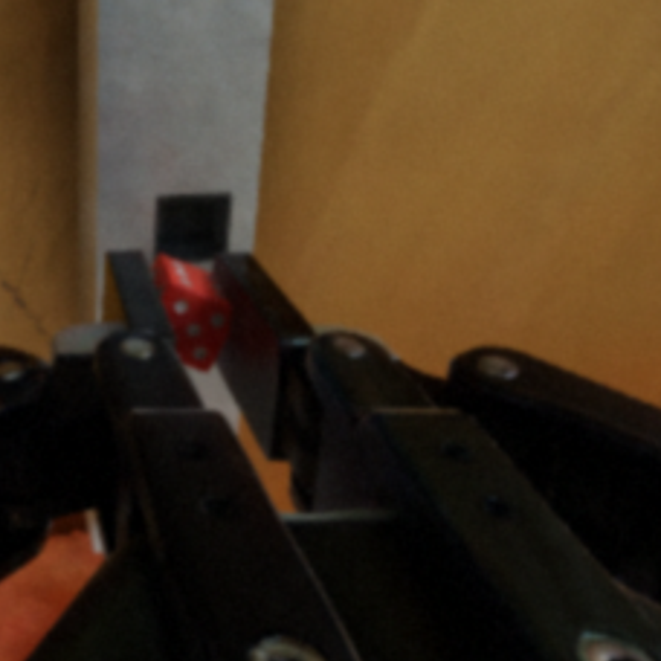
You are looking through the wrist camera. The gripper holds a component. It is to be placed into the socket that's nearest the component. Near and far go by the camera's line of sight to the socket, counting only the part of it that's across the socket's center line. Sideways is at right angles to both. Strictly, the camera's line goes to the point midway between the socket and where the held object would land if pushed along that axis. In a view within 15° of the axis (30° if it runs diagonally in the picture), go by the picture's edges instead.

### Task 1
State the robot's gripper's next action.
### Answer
Swing the component's rear end 5 deg away from the viewer, pivoting on its leading end. Roll it 25 deg anticlockwise, as seen from its rear end. Shift the component 9 mm to the right. Then push it straight in.
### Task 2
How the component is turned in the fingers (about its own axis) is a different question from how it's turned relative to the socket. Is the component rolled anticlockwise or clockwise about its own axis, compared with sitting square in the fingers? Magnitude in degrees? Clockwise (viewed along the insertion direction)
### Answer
clockwise, 22 deg
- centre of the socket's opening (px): [192, 229]
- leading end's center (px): [175, 294]
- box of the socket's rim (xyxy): [156, 195, 229, 261]
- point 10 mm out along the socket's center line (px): [205, 250]
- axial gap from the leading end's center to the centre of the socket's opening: 20 mm
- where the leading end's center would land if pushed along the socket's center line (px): [153, 247]
